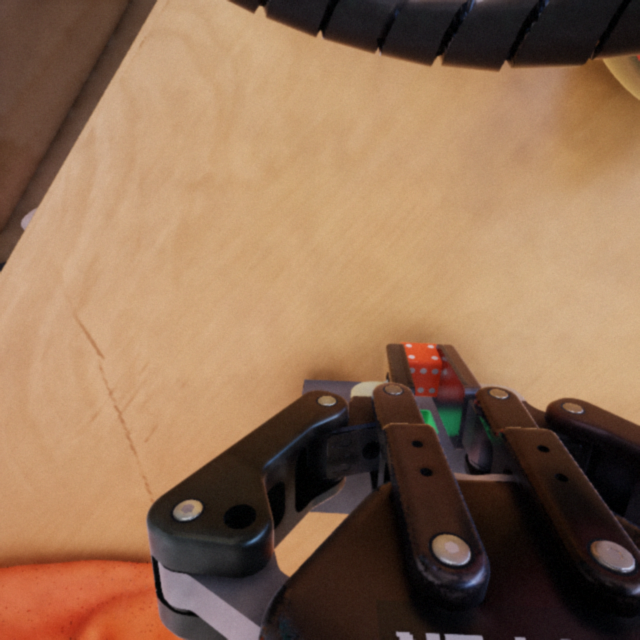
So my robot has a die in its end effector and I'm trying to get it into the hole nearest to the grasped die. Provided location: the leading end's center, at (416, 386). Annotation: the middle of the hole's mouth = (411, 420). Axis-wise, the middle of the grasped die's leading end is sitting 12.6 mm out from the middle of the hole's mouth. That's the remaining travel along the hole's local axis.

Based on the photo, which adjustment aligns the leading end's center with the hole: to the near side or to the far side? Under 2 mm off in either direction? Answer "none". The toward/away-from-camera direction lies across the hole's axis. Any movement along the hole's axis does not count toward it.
Near side
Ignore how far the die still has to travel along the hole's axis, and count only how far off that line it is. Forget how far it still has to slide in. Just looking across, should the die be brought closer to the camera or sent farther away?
closer
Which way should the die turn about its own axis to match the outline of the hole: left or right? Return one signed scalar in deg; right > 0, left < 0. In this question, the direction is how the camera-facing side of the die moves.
1
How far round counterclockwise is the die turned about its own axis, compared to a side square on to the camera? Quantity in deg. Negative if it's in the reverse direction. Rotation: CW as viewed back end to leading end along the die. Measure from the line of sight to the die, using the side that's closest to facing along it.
12
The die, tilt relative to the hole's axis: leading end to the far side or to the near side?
Far side
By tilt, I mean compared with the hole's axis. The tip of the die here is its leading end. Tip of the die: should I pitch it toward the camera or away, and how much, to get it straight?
Toward, 7°
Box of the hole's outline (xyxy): [388, 409, 436, 433]
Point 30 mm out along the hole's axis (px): (419, 348)
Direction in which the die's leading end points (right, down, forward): [-0.02, 0.90, 0.44]
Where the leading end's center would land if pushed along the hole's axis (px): (413, 414)
